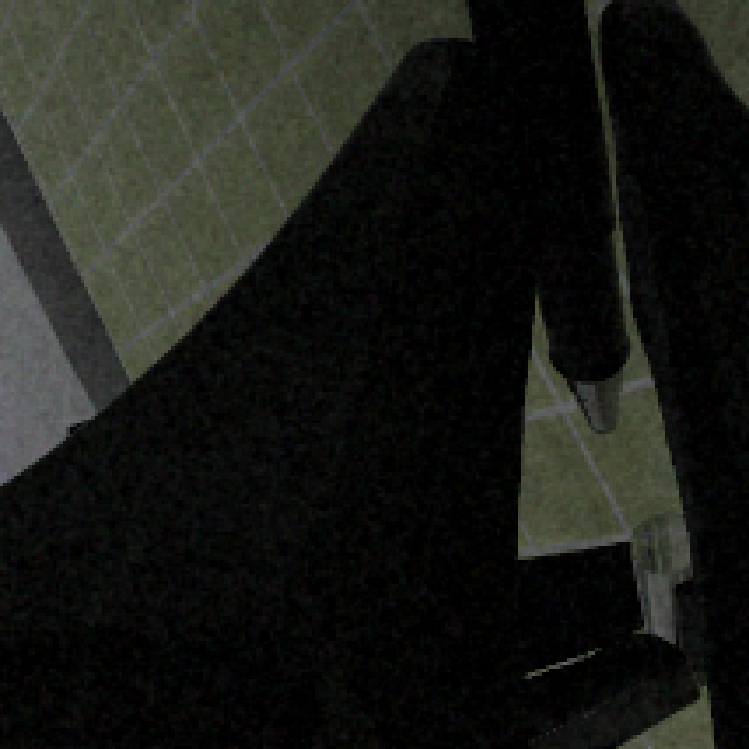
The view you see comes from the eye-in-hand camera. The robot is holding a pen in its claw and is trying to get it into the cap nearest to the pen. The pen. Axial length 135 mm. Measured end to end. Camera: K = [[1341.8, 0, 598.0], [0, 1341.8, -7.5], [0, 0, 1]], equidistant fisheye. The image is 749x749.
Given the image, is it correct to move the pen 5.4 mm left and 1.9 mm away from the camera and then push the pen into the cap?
Not yet. That move goes the wrong way. Move the pen 5.4 mm right and 1.9 mm away from the camera. Then slide it straight in.
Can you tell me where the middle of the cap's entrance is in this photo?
(666, 543)
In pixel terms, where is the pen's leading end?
(604, 424)
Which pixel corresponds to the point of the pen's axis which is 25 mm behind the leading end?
(580, 296)
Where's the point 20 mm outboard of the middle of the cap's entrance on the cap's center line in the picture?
(658, 475)
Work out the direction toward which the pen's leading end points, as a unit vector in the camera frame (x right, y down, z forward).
[0.10, 0.75, 0.66]
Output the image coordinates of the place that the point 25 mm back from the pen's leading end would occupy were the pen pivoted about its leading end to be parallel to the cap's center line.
(582, 295)
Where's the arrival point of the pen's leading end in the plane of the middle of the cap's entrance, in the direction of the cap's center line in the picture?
(628, 561)
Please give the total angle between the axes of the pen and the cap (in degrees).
1
